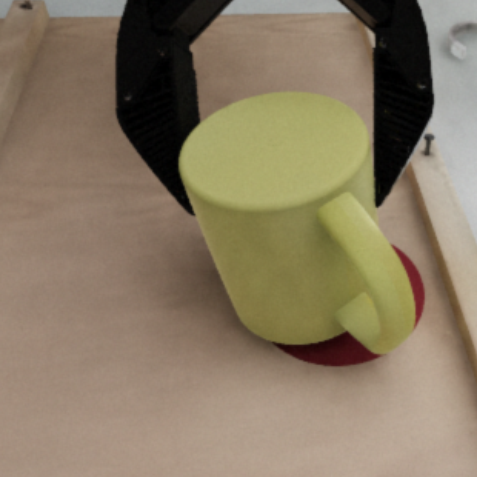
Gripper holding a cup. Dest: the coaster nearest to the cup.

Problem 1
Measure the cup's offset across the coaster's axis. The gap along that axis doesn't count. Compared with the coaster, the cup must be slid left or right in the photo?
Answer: Right

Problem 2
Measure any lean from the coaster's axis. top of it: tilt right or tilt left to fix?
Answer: right
